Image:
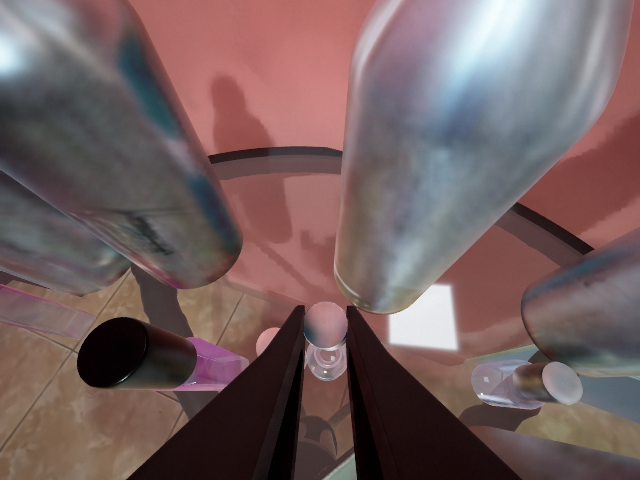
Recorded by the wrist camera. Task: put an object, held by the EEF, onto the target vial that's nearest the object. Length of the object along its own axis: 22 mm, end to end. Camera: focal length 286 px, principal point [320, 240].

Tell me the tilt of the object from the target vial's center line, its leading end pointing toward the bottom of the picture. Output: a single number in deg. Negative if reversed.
-5
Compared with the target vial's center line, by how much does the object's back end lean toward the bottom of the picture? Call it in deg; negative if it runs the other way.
5
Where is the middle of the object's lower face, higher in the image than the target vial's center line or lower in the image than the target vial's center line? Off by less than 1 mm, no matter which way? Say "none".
Higher
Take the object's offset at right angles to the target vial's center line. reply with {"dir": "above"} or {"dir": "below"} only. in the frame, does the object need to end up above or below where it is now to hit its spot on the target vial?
{"dir": "below"}
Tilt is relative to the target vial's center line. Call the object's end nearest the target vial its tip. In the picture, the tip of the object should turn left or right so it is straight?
left
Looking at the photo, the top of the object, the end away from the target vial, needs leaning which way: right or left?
right
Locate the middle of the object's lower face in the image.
[329, 330]
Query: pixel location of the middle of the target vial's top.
[328, 352]
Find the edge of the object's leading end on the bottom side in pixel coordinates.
[330, 350]
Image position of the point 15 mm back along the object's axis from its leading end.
[326, 326]
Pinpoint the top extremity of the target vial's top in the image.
[328, 338]
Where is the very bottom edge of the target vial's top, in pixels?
[328, 365]
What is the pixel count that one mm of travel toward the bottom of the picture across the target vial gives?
2.2
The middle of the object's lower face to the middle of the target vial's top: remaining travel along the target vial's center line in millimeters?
Can't tell exactly from nearly end-on: about 20 to 36 mm. A look from the side would help.
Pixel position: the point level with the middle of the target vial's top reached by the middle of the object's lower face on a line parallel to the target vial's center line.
[328, 338]
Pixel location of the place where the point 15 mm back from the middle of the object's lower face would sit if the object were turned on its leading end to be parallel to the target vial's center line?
[330, 323]
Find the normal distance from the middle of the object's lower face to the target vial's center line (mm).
6.4
